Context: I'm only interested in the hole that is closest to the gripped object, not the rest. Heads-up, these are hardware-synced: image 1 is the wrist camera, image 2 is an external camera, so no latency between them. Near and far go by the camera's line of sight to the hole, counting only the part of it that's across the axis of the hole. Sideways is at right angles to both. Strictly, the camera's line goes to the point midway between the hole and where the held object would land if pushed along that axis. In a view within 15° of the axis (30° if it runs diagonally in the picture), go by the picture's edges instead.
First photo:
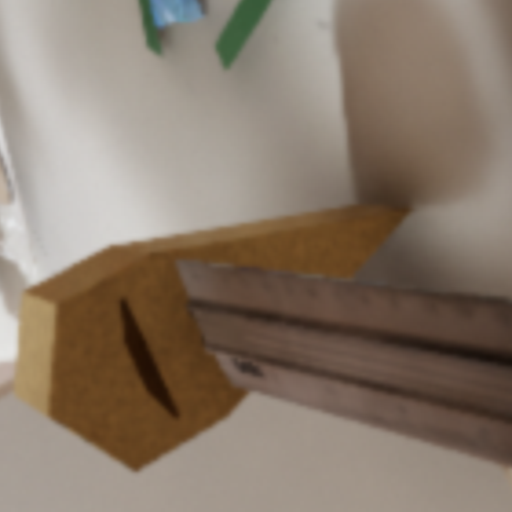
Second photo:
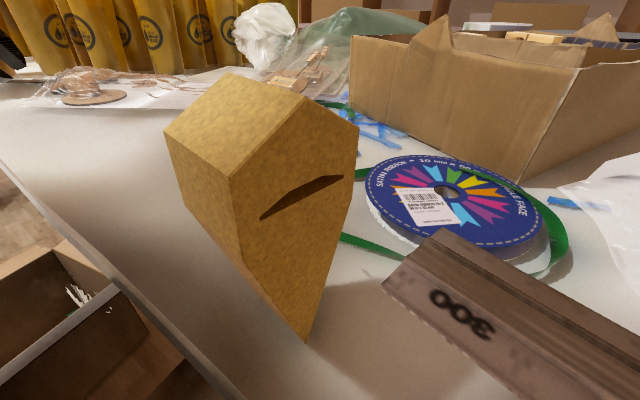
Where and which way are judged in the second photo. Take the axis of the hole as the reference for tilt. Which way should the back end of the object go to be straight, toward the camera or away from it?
Toward the camera, by 2°.
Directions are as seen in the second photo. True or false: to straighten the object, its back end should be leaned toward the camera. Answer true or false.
true
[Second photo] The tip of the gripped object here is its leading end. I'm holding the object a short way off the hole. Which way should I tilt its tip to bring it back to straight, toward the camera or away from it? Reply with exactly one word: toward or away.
away
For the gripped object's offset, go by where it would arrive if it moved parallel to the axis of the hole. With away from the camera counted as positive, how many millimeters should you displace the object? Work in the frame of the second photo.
-12.5 mm
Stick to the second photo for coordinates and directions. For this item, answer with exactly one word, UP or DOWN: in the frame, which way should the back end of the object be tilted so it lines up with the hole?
UP
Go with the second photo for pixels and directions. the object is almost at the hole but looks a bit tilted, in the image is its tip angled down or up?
its tip is angled up.
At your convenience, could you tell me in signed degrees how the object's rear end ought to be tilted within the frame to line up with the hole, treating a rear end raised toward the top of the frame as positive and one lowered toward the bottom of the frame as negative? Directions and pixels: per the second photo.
+3°
